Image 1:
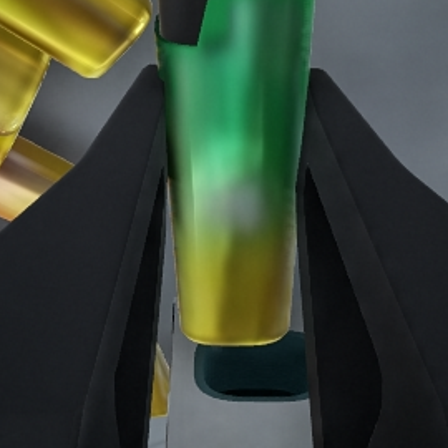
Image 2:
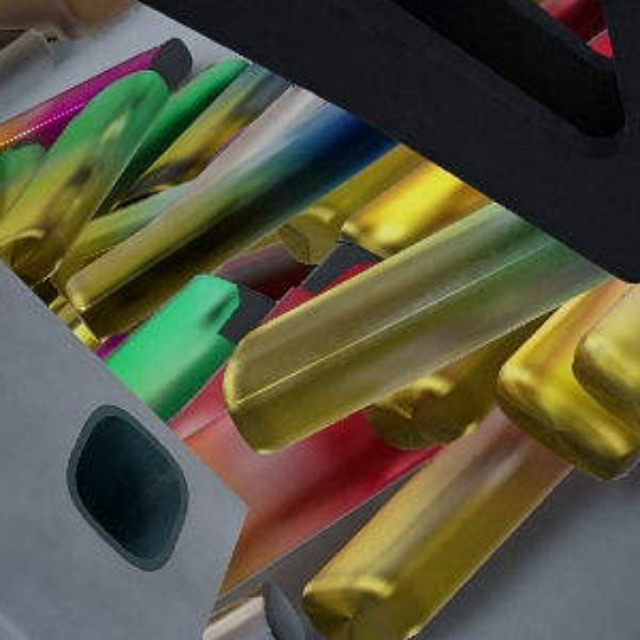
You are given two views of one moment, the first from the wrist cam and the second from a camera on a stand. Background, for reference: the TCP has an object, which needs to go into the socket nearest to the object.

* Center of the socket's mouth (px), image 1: (261, 365)
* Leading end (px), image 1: (235, 326)
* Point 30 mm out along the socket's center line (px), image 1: (268, 306)
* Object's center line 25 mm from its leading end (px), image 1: (234, 243)
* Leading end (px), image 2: (246, 400)
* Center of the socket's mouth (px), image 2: (129, 485)
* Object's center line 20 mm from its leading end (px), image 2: (402, 318)
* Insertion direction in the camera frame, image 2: [-0.72, 0.60, 0.34]
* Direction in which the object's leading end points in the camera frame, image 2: [-0.85, 0.44, 0.27]
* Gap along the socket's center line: 14.7 mm
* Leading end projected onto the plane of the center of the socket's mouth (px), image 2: (153, 478)
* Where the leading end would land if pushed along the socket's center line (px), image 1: (234, 354)

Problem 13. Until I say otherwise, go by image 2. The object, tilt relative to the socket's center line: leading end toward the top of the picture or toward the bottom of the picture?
Up

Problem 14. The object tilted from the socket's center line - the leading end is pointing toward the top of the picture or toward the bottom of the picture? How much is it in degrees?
12° up

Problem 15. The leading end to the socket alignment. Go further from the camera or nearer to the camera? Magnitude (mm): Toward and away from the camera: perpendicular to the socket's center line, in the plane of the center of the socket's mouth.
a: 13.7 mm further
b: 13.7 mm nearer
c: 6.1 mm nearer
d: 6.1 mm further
c

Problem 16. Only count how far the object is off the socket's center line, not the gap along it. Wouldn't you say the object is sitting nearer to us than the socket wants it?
No

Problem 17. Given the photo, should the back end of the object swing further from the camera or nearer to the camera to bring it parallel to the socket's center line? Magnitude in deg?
4° nearer

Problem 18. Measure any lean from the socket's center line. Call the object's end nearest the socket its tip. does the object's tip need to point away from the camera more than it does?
yes
